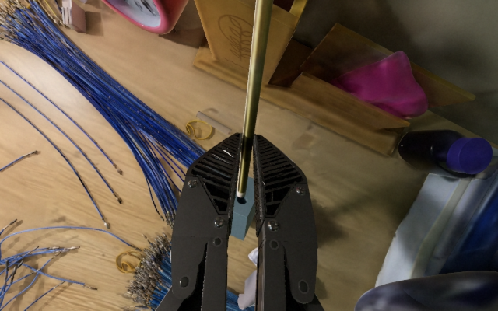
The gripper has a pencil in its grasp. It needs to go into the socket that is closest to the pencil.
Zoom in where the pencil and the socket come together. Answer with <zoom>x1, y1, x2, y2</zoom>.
<zoom>190, 150, 290, 250</zoom>
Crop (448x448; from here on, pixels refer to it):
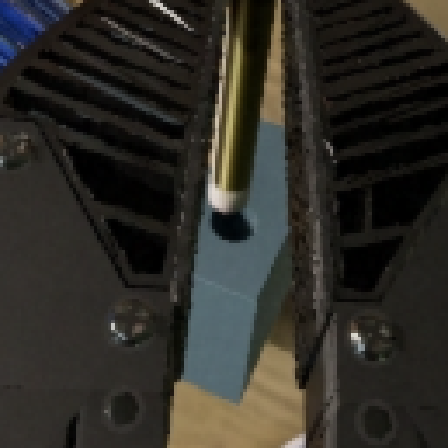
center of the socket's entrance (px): (234, 221)
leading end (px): (228, 200)
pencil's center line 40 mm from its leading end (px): (246, 53)
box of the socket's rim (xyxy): [210, 202, 257, 242]
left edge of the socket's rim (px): (209, 219)
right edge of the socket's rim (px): (258, 224)
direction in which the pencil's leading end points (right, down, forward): [-0.11, 0.81, 0.57]
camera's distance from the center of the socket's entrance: 18.1 cm
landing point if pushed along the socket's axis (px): (225, 227)
